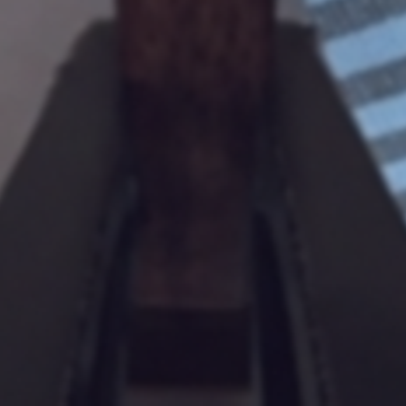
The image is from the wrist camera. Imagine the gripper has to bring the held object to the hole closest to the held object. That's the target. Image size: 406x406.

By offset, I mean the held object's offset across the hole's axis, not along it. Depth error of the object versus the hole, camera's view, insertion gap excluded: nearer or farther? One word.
farther
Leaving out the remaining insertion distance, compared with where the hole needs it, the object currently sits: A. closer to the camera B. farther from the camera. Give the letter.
B
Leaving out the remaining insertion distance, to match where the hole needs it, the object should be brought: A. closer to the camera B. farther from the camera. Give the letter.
A
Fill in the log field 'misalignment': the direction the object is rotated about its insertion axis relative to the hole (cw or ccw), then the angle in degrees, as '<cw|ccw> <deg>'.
cw 3.2
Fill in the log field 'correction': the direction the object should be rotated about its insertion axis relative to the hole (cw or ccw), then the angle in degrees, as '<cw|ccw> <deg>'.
ccw 3.2
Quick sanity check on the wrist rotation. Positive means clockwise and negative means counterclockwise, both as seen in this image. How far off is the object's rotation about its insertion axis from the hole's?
3.2°
